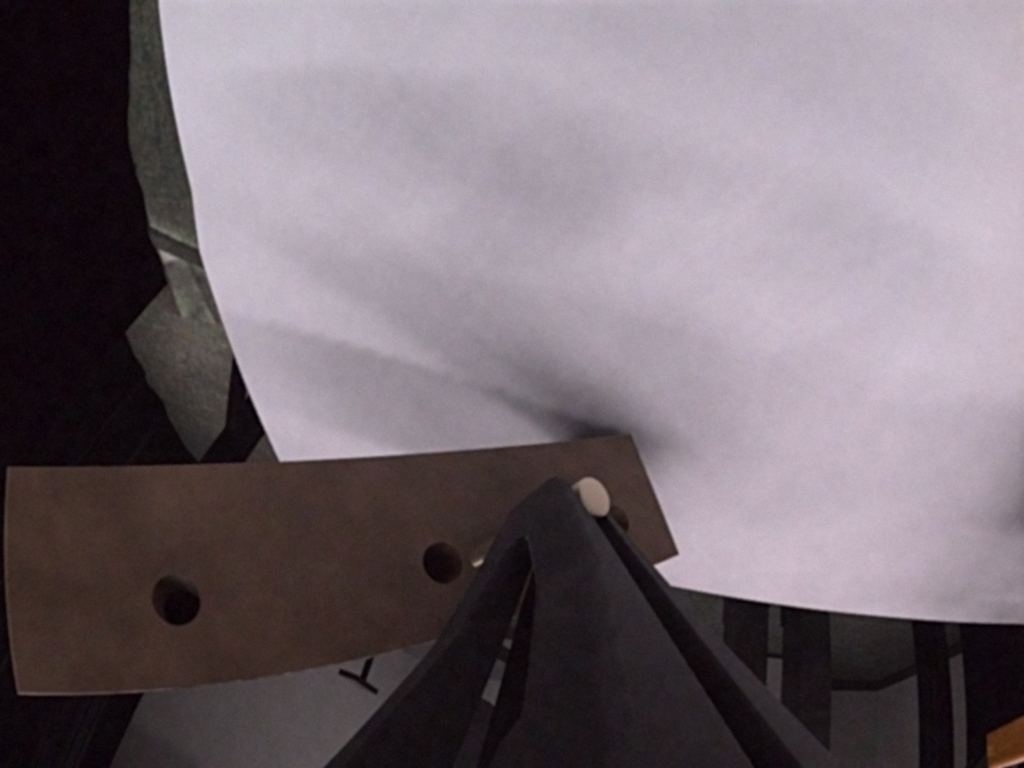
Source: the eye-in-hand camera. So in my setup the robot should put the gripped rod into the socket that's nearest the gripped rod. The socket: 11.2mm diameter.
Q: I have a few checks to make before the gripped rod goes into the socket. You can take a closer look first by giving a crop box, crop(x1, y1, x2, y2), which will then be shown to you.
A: crop(410, 510, 510, 610)
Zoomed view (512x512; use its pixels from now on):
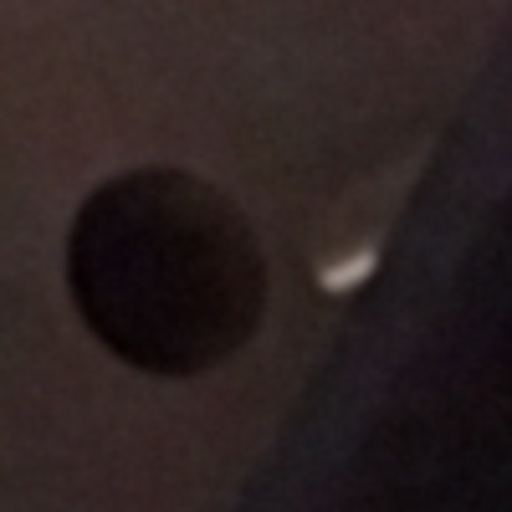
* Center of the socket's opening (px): [167, 271]
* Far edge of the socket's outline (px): [253, 227]
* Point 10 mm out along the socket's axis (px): [253, 224]
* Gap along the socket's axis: 11.7 mm
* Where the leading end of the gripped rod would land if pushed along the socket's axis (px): [241, 300]
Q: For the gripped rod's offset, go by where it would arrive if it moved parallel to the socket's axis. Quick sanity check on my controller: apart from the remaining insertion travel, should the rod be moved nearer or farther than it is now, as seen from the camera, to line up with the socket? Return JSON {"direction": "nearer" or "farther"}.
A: {"direction": "nearer"}
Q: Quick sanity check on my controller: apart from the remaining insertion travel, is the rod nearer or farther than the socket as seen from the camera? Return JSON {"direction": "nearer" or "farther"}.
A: {"direction": "farther"}
